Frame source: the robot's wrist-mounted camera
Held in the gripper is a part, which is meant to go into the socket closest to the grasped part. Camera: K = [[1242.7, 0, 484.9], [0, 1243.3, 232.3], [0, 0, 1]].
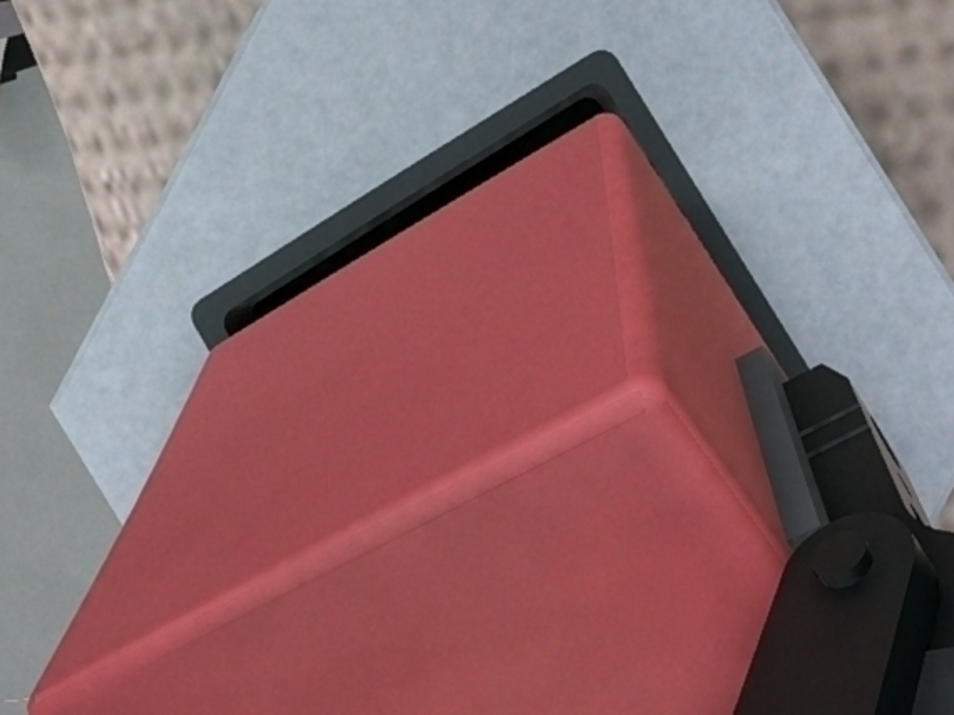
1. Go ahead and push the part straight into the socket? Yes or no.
No. Swing the part's back end 23.7° up in the image, pivoting on its leading end. Then slide it straight in.
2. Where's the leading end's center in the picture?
(531, 415)
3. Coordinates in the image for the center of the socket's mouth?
(525, 392)
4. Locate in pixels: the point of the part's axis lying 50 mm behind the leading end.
(528, 653)
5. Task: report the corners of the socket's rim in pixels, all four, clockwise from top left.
(213, 318), (598, 76), (843, 467), (453, 706)
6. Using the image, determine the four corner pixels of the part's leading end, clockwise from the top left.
(199, 350), (611, 102), (854, 478), (466, 667)
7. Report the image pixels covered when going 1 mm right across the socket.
6.0
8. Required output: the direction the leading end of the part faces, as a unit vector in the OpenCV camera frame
[0.04, -0.41, 0.91]
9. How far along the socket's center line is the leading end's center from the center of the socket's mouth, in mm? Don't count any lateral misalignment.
Unclear from nearly end-on: probably 16 to 38 mm. A look from the side would settle it.
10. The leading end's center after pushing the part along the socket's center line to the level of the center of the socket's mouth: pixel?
(530, 396)
